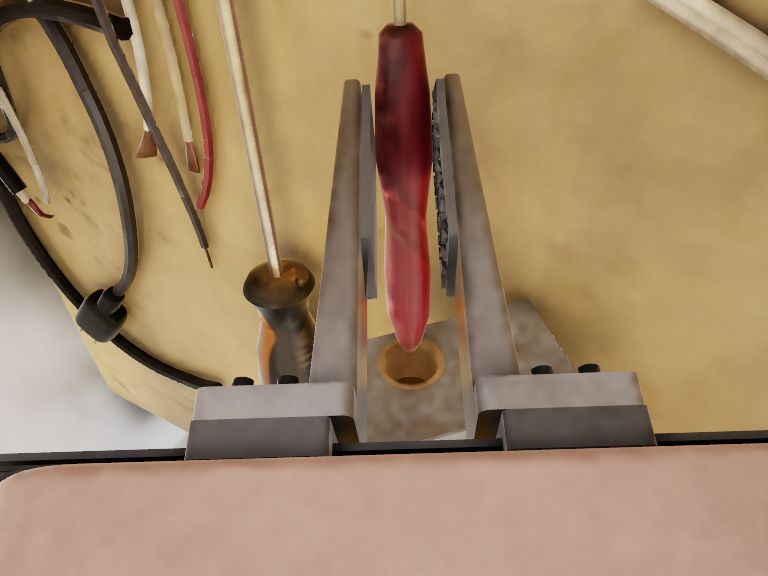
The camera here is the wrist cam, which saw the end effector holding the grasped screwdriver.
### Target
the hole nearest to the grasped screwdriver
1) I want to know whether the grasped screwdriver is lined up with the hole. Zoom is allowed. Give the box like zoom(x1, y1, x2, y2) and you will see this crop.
zoom(300, 220, 510, 430)
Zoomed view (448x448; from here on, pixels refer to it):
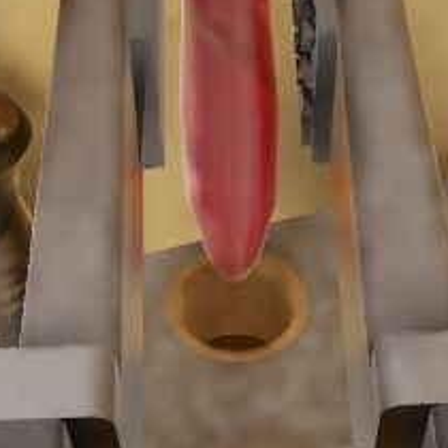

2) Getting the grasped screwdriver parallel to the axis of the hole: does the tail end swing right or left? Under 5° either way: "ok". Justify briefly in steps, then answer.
Leading end at [234, 273]
30 mm back along its center line: [229, 130]
If it were straight, that would be at [233, 139]
The difference has a component of 4.0 px left
At about 6.83 px/mm, that's 4.0 / 6.83 = 0.6 mm
Its tail end leans asin(0.6 / 30) = 1° that way, so its leading end points right
So: ok

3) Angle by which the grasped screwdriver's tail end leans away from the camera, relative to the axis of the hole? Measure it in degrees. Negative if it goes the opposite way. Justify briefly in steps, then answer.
Leading end at [234, 273]
30 mm back along its center line: [229, 130]
If it were straight, that would be at [233, 139]
The difference has a component of 9.0 px away from the camera
At about 4.7 px/mm, that's 9.0 / 4.7 = 1.9 mm
Its tail end leans asin(1.9 / 30) = 4° that way, so its leading end points toward the camera
So: 4

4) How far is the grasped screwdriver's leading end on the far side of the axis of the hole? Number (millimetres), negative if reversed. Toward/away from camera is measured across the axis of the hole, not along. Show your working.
Leading end at [234, 273], hole at [236, 303]
Gap along the axis ≈ 4.7 mm
Pushed straight in, it lands at [234, 292]
Its miss has a component of 10.5 px away from the camera
Scale that way ≈ 4.75 px/mm
Offset = 10.5 / 4.75 = 2.2 mm
So: 2.2

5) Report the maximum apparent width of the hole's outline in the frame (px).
121

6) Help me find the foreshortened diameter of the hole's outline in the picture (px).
93

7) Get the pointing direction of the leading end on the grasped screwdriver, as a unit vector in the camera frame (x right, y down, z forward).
[0.05, 0.76, 0.65]
